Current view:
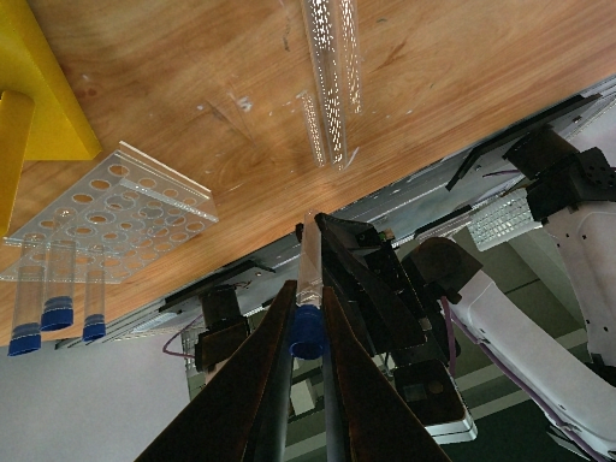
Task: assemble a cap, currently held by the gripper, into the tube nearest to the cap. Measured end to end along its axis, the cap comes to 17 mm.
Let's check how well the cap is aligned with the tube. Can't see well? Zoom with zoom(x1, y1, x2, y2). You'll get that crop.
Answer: zoom(230, 240, 360, 370)
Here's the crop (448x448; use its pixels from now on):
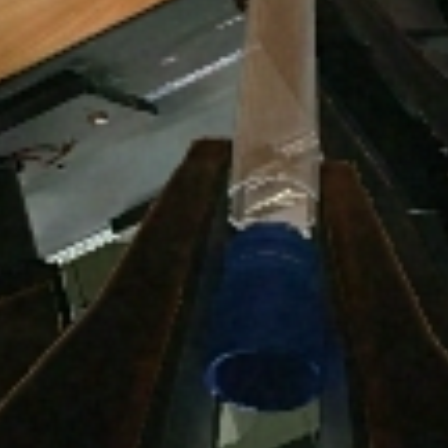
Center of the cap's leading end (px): [271, 244]
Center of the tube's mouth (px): [271, 208]
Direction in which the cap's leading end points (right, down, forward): [0.04, -0.53, 0.85]
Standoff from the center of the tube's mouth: 4 mm
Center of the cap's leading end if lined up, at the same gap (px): [270, 234]
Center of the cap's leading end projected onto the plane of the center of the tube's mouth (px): [272, 218]
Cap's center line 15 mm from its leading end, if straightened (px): [265, 368]

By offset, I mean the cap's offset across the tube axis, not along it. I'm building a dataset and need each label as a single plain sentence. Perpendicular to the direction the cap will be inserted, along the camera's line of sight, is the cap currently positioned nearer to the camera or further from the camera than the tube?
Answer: It is positioned further from the camera.

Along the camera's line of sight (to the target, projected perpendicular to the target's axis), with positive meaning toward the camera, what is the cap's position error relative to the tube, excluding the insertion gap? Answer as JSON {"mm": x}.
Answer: {"mm": -2}

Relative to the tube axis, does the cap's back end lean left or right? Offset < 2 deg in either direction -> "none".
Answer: none

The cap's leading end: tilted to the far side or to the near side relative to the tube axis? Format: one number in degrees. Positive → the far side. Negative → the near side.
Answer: 2
